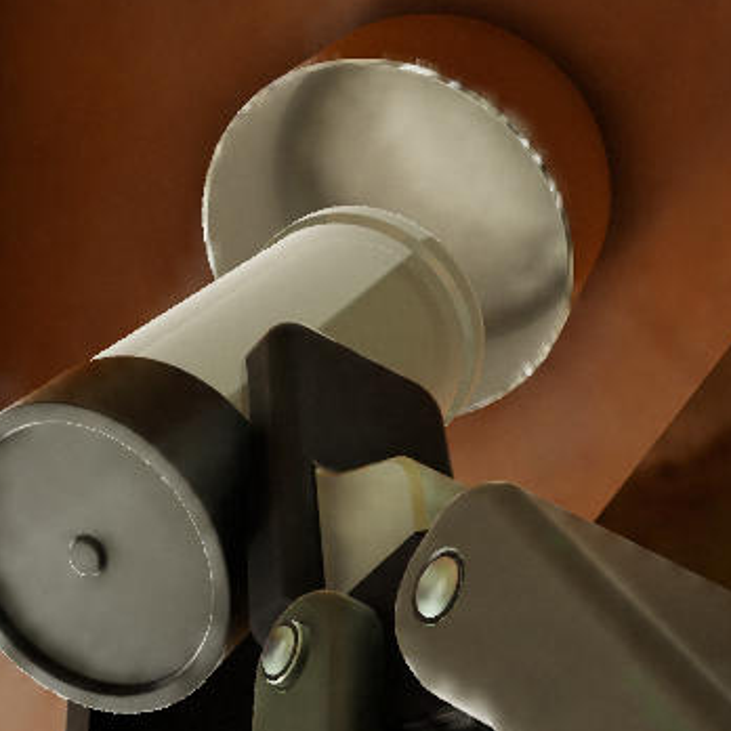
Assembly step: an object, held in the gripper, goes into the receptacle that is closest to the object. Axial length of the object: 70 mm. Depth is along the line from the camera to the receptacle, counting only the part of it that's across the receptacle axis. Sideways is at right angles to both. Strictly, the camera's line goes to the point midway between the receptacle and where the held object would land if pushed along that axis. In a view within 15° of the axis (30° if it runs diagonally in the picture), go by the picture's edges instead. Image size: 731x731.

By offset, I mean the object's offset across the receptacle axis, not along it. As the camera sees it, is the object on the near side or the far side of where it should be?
the far side
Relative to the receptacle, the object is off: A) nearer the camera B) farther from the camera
B
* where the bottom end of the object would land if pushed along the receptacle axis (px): (400, 282)
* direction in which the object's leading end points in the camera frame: [0.47, -0.27, 0.84]
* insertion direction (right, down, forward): [0.43, -0.37, 0.82]
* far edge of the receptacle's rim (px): (278, 364)
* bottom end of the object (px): (364, 326)
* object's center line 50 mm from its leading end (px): (183, 477)
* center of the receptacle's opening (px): (377, 247)
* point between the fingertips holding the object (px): (254, 467)
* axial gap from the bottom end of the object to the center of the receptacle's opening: 14.4 mm
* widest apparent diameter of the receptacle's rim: 380 px
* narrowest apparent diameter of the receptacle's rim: 327 px
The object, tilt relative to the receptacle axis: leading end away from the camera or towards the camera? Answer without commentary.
away
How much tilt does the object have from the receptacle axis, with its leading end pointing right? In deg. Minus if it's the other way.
5
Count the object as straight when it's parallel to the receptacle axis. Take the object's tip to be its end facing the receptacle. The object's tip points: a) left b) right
b
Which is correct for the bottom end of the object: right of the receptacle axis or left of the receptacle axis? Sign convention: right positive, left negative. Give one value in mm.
5.6
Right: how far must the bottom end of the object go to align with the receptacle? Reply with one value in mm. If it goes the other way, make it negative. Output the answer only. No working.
-5.6
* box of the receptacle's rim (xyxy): [207, 64, 566, 415]
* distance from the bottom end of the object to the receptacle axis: 6.0 mm
